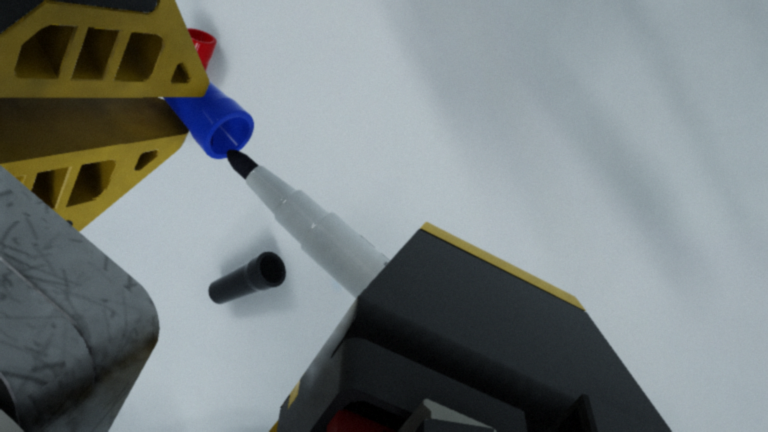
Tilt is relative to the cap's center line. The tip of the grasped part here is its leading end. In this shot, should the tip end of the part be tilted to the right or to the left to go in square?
It should be tilted to the right.

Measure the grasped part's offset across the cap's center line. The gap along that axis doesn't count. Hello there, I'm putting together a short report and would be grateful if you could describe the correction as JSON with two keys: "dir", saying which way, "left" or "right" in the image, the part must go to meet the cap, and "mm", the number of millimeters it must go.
{"dir": "right", "mm": 2.8}

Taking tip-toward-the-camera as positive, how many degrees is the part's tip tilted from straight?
14 degrees

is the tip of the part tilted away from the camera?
no

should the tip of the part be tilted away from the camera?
yes
